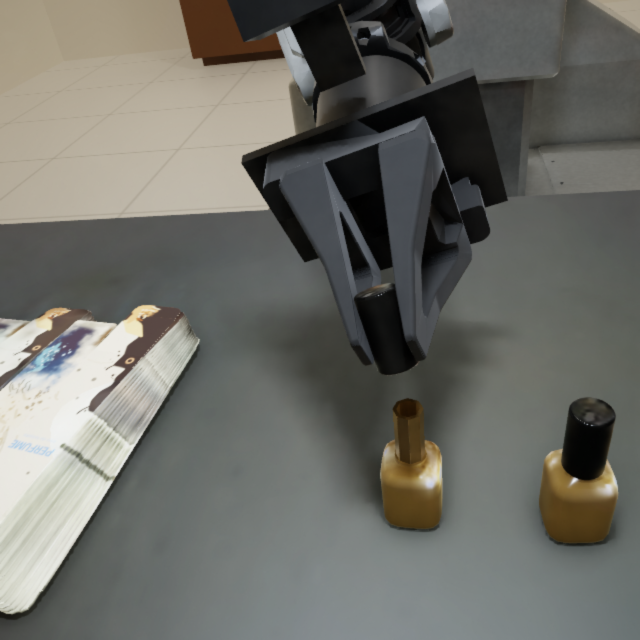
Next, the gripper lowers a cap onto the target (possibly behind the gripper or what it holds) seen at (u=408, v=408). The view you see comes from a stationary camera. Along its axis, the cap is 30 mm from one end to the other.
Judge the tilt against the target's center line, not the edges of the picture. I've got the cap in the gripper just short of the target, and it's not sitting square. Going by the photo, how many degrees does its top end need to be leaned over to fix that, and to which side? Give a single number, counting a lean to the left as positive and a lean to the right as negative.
-14°
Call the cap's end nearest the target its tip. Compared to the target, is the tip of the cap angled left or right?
Right.
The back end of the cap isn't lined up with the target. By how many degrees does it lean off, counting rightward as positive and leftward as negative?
-14°
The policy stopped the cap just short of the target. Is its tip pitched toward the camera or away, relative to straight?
Its tip is pitched toward the camera.
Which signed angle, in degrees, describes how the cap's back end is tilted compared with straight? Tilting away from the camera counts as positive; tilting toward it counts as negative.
+20°
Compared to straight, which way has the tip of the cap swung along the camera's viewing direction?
Toward the camera
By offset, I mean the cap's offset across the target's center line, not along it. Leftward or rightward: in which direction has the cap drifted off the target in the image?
Leftward
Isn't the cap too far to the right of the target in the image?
No
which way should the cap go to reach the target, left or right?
right
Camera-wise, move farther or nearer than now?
Farther
